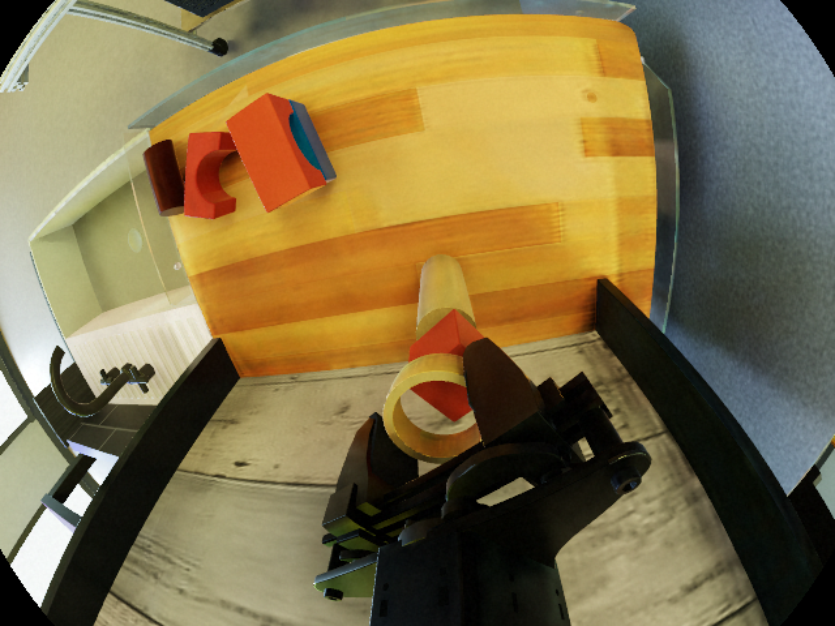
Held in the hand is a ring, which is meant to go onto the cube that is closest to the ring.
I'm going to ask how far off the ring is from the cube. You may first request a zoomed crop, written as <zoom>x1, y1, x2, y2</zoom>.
<zoom>330, 280, 590, 540</zoom>
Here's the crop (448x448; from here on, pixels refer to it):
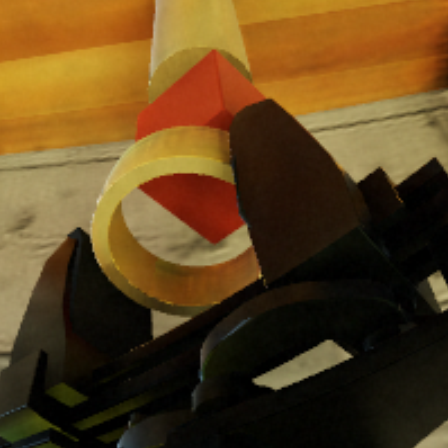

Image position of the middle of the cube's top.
(219, 184)

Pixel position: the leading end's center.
(194, 207)

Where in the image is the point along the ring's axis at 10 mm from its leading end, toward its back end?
(190, 231)

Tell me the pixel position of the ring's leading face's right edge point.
(284, 204)

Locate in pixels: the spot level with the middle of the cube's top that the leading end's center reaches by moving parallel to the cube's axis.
(193, 191)

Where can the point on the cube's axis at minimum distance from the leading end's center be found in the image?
(220, 200)

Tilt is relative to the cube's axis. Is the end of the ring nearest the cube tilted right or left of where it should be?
right

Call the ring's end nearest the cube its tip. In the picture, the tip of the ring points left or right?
right

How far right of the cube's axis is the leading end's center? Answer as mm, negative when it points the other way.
-6.0

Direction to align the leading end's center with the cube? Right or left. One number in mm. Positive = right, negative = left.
6.0

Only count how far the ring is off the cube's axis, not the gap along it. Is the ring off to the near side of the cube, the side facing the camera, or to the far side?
far

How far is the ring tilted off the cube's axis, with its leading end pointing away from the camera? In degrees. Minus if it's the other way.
10

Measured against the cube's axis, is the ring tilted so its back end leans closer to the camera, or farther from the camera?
closer
